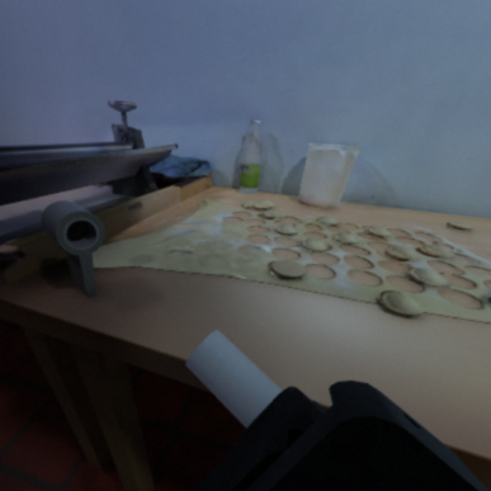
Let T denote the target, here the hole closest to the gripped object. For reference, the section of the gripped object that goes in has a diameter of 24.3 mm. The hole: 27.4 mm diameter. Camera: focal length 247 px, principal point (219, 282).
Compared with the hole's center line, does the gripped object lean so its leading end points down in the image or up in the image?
Up
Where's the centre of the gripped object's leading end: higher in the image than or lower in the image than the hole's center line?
Lower
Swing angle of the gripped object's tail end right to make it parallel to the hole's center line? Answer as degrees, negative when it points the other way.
-6
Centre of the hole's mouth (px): (82, 234)
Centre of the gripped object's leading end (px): (202, 347)
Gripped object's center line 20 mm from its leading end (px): (230, 374)
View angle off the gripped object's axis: 81°
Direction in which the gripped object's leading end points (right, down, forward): [-0.73, -0.63, 0.27]
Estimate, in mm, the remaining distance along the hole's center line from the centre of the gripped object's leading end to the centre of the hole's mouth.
Hard to tell from this far: roughly 184 to 213 mm. A closer look would help.
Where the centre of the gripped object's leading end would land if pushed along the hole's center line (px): (73, 239)
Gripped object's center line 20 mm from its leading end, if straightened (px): (229, 370)
